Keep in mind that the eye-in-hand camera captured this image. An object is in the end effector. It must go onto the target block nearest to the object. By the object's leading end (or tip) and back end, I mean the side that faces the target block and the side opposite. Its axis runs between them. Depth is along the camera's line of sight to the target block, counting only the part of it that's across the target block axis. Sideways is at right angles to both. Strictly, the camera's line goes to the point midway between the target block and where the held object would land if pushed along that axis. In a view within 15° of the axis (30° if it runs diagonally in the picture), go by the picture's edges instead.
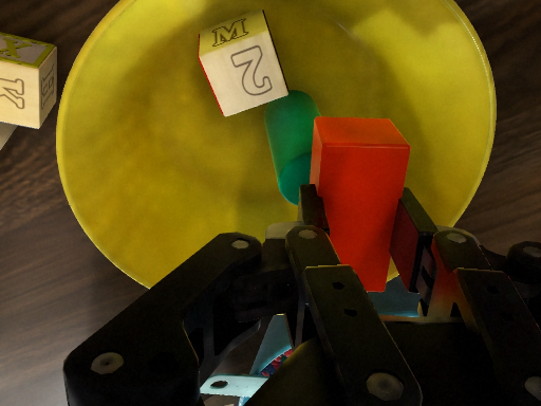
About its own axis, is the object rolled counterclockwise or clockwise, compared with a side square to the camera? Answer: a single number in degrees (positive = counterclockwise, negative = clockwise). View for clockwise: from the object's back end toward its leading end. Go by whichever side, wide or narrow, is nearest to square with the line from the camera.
-22
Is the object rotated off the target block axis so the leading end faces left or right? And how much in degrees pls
2° right
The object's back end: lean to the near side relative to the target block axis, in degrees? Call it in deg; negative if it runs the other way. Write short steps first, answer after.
If it were straight, the object would be seen about 39° from end-on
It's seen about 27° from end-on
Its back end leans 39 - 27 = 12° to the near side, so its leading end points to the far side
=> 12
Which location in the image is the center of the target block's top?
(311, 181)
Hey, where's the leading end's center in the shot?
(344, 187)
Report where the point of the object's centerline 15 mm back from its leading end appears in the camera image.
(349, 205)
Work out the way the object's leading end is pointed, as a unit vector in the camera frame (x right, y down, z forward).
[0.00, -0.47, 0.89]
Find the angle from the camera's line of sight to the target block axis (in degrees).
37
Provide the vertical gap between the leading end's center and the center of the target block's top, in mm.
8.2
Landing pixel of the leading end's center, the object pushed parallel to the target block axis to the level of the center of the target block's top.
(339, 176)
